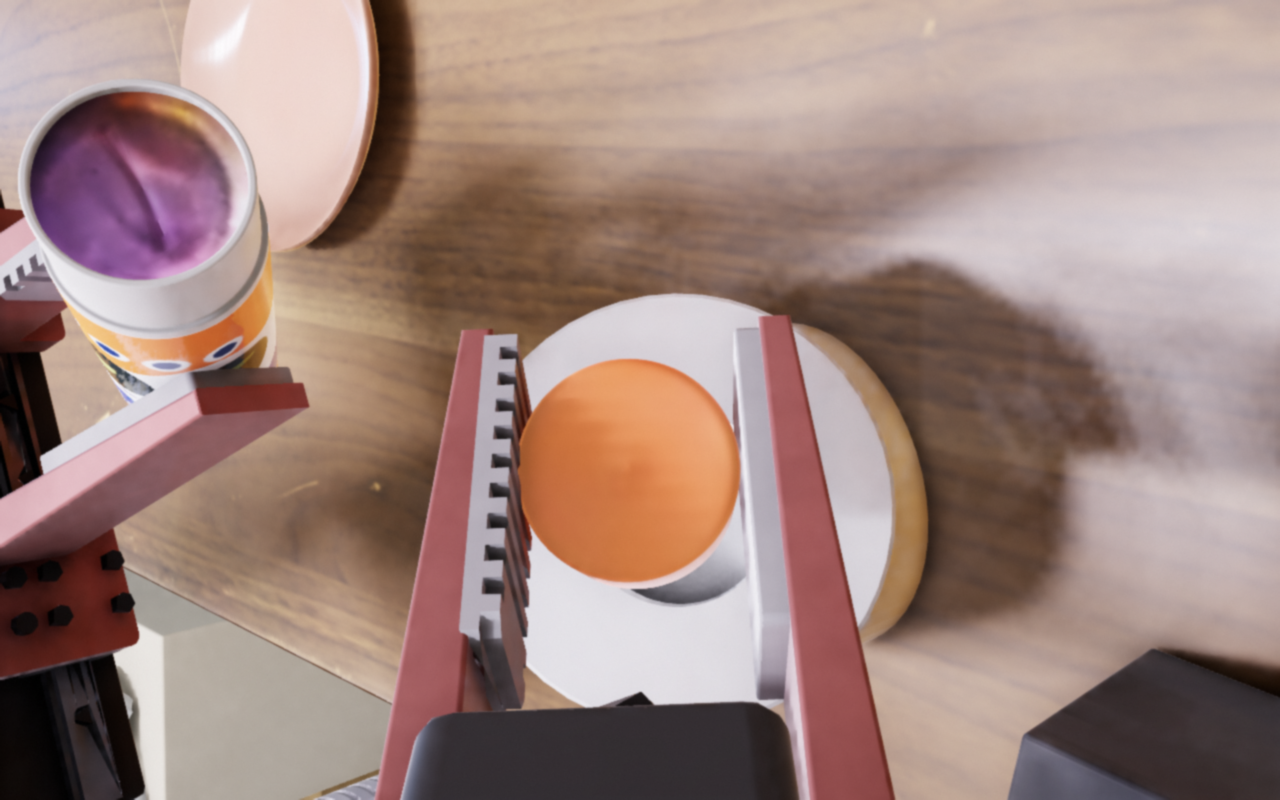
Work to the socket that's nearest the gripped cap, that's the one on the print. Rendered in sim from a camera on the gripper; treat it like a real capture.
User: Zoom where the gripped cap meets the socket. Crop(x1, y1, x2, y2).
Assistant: crop(470, 220, 980, 730)
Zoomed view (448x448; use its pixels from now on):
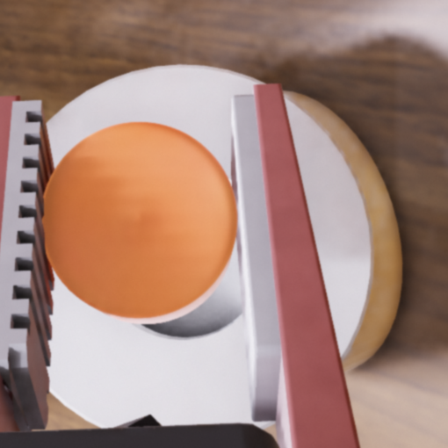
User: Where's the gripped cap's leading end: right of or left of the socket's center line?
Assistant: left
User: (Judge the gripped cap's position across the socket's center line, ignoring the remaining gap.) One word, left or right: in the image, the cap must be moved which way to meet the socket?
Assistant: right
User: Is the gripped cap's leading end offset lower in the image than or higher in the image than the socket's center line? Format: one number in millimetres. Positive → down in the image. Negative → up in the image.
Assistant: -1
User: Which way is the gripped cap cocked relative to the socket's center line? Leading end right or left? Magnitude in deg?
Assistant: left, 2°
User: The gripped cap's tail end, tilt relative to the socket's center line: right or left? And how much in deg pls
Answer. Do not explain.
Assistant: right, 2°
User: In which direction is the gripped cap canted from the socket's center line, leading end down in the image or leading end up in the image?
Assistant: down
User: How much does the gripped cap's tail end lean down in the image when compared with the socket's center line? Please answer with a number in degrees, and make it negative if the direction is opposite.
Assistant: -2
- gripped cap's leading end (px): [145, 235]
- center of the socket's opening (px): [181, 251]
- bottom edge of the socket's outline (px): [181, 340]
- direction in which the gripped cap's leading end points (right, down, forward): [0.04, 0.17, 0.98]
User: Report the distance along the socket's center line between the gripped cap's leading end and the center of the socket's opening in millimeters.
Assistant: Unclear from nearly end-on: about 14 to 35 mm. A look from the side would settle it.
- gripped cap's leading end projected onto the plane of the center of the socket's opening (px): [156, 244]
